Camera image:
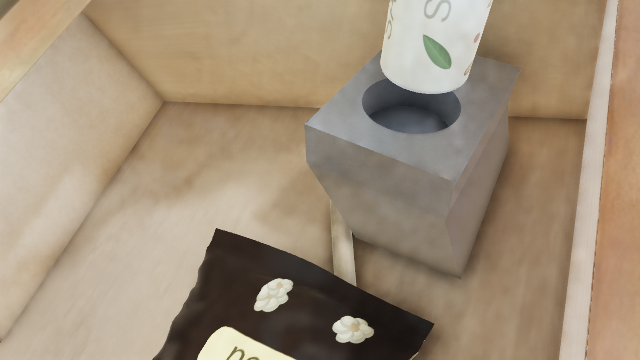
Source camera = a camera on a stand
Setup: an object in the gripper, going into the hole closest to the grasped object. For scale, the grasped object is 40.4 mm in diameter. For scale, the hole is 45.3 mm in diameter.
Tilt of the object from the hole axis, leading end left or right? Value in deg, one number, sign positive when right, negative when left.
-3

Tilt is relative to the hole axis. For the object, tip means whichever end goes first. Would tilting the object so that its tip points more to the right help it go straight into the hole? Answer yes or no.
yes

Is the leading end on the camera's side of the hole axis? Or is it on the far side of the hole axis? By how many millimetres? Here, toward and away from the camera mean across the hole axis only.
13.1 mm to the far side

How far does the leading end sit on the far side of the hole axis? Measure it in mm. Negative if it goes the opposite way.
13.1

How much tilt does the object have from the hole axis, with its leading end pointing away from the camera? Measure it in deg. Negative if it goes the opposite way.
0
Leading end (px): [423, 70]
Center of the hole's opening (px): [410, 102]
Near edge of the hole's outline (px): [405, 133]
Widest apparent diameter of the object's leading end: 87 px
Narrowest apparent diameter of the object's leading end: 46 px
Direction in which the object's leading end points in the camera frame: [-0.03, 0.68, 0.73]
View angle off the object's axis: 59°
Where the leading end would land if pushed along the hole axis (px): [419, 87]
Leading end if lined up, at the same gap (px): [413, 84]
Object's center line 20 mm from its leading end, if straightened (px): [430, 29]
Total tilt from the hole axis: 3°
